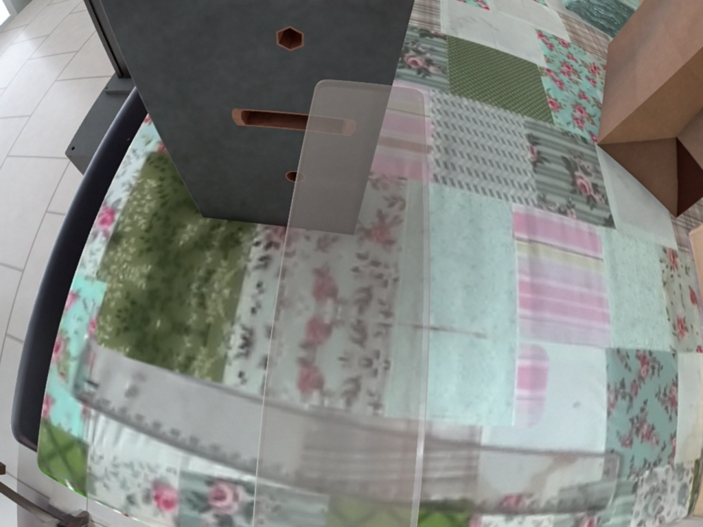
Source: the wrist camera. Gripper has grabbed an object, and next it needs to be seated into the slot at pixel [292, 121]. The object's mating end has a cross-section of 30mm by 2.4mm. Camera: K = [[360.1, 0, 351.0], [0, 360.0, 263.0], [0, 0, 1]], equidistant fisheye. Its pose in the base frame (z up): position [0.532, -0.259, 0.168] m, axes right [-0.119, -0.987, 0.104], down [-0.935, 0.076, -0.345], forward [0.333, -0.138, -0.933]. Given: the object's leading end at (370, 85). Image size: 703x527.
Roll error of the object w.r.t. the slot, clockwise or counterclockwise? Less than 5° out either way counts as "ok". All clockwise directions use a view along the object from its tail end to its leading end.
ok
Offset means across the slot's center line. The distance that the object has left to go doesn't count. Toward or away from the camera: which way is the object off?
Toward the camera
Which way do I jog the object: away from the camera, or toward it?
away
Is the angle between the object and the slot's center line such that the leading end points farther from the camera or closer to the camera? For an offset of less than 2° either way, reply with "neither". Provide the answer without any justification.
neither
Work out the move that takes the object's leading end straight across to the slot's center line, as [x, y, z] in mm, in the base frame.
[4.7, 21.7, -19.9]
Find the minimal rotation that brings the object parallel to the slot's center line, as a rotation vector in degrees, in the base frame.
[0, 1, -1]
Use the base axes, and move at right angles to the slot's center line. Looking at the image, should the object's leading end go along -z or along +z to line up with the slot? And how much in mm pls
19.9 mm -z
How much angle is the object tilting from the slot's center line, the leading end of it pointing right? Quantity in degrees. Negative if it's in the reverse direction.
-1
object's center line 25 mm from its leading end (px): (365, 154)
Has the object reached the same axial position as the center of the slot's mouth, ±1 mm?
yes
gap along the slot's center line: 0.4 mm
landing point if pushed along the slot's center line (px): (370, 84)
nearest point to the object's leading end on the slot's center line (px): (292, 122)
